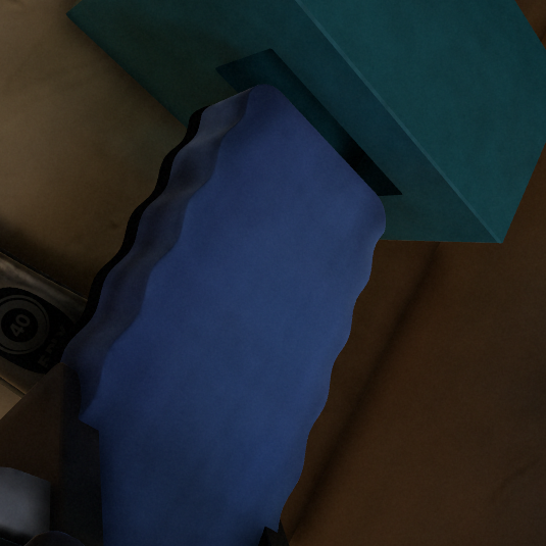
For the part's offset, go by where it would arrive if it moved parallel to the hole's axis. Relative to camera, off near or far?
Near
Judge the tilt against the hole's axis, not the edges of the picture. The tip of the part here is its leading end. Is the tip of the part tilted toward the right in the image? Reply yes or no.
no
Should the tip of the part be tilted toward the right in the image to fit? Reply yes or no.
yes
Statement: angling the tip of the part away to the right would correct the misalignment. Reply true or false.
true
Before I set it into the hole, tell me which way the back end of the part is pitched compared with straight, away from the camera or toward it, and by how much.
Toward the camera by 8°
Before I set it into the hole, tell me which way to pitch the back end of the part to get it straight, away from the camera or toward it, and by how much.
Away from the camera by 8°
